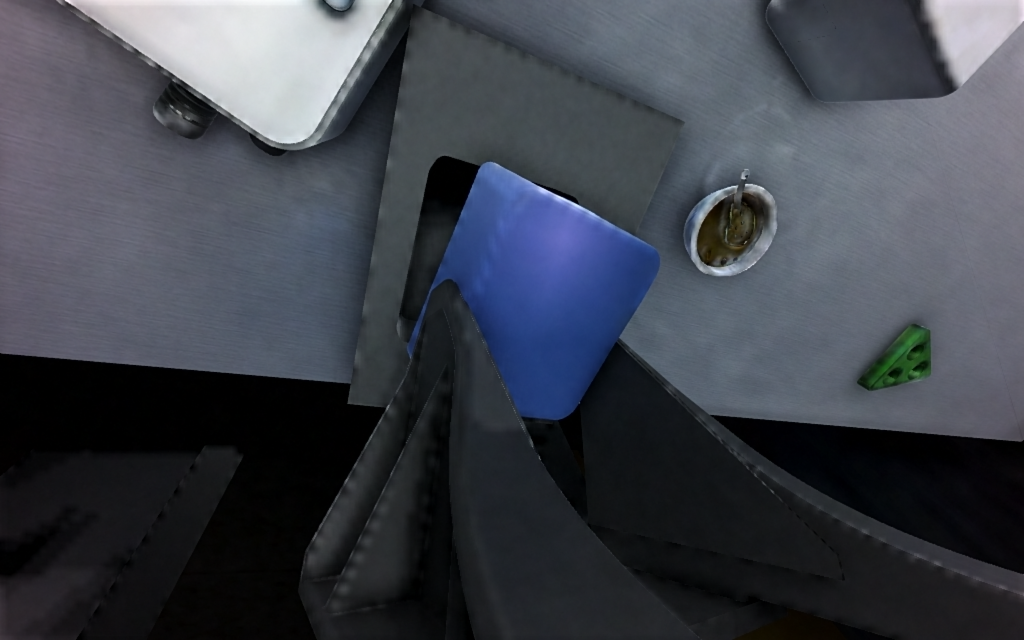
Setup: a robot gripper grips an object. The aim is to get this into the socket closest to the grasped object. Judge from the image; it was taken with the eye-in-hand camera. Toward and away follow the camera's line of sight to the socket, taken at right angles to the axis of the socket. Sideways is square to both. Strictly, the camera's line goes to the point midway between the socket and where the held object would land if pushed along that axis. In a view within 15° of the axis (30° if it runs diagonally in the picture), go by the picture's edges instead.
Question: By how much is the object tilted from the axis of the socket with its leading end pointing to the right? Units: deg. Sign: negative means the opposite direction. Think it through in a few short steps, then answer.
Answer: Leading end at [507, 284]
30 mm back along its center line: [543, 321]
If it were straight, that would be at [526, 320]
The difference has a component of 14.4 px to the right
At about 3.16 px/mm, that's 14.4 / 3.16 = 4.6 mm
Its rear end leans asin(4.6 / 30) = 9° that way, so its leading end points to the left
So: -9
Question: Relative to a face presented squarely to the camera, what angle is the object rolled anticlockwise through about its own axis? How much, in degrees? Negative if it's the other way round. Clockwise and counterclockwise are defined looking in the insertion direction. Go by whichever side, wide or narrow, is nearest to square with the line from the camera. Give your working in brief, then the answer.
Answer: Across its leading end, its midline runs from [469, 364] to [551, 191]
Square to the camera, that would run from [438, 350] to [578, 215]
So it's rolled about 25° anticlockwise
So: 25
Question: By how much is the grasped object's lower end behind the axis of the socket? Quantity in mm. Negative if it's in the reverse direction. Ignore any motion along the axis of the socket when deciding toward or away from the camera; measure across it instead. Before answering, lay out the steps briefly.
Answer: Leading end at [507, 284], socket at [486, 272]
Gap along the axis ≈ 11.0 mm
Pushed straight in, it lands at [502, 274]
Its miss has a component of 8.6 px away from the viewer
Scale that way ≈ 2.3 px/mm
Offset = 8.6 / 2.3 = 3.7 mm
So: 3.7
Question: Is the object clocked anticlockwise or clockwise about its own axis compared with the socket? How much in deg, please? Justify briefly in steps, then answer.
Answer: Across its leading end, its midline runs from [469, 364] to [551, 191]
Matched to the socket, that would run from [481, 365] to [538, 186]
So it's rolled about 9° clockwise
So: 9° clockwise
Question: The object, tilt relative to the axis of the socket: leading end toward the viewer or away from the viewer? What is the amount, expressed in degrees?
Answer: 7° toward
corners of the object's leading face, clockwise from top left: [482, 155], [606, 219], [524, 373], [403, 352]
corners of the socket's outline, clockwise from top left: [433, 150], [586, 199], [526, 360], [393, 340]
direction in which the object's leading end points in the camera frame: [-0.39, -0.47, 0.79]
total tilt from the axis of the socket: 11°
